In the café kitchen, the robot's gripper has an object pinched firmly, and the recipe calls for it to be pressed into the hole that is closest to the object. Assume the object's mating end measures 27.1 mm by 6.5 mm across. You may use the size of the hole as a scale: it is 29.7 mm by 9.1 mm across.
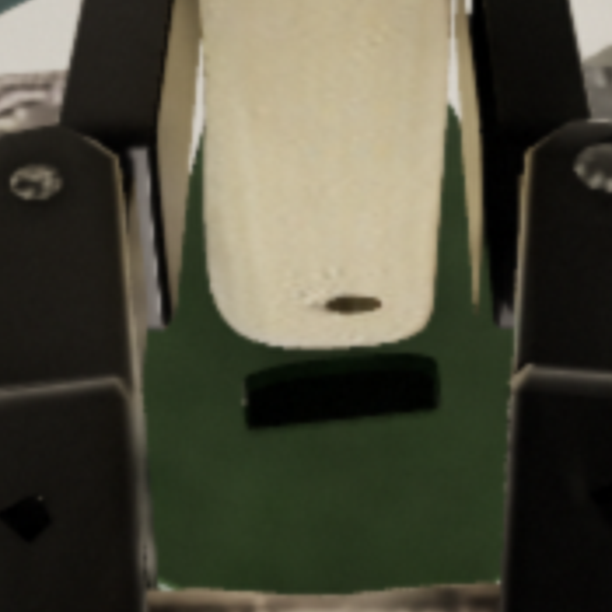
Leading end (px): (328, 328)
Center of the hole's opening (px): (341, 387)
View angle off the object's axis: 18°
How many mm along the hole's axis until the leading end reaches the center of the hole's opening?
Unclear from nearly end-on: about 19 to 49 mm. A look from the side would settle it.
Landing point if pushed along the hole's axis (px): (327, 371)
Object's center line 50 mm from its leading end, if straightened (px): (329, 236)
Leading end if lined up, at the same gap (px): (343, 346)
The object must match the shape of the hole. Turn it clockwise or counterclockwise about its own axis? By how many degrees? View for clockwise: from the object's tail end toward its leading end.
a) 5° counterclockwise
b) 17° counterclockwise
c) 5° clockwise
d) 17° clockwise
a
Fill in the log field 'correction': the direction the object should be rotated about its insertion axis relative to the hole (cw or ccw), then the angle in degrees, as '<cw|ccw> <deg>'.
ccw 5
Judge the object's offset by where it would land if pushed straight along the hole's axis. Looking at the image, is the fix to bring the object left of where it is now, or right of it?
The fix is to bring it right.
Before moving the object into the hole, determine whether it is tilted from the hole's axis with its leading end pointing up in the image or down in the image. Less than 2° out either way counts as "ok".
Down
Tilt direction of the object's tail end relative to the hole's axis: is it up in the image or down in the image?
Up
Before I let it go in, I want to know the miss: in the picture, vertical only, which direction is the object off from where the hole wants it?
Up
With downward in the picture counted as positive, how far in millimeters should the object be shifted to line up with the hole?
+2.4 mm
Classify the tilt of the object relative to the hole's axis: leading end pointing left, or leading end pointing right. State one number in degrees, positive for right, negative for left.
1
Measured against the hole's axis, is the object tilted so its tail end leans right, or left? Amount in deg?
Left, 1°
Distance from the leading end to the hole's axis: 3.2 mm
